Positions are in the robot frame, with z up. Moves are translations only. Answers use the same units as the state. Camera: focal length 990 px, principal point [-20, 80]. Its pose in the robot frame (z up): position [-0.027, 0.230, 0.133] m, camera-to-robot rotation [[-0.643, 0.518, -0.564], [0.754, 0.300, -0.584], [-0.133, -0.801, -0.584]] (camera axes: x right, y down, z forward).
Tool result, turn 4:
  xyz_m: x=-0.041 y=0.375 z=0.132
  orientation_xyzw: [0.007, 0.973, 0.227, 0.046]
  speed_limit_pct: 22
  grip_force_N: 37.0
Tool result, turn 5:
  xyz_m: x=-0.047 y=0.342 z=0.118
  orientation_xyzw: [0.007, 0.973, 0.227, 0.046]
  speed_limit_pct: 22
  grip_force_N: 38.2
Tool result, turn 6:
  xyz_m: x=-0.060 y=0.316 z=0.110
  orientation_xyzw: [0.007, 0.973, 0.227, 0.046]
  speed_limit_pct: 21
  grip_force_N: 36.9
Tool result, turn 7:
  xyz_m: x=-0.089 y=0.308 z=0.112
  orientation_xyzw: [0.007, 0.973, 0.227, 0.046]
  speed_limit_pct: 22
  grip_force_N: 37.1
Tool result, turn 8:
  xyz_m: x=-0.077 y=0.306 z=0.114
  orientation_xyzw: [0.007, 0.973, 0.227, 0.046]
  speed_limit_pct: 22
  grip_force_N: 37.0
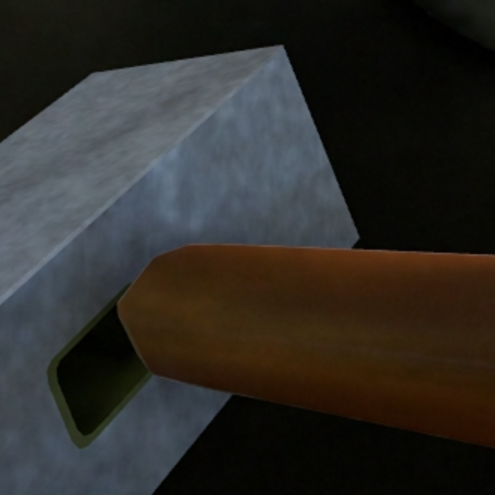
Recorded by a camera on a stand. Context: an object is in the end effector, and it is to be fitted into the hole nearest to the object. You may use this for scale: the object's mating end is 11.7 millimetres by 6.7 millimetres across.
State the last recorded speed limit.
22%
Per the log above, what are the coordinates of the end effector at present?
x=-0.077 y=0.306 z=0.114
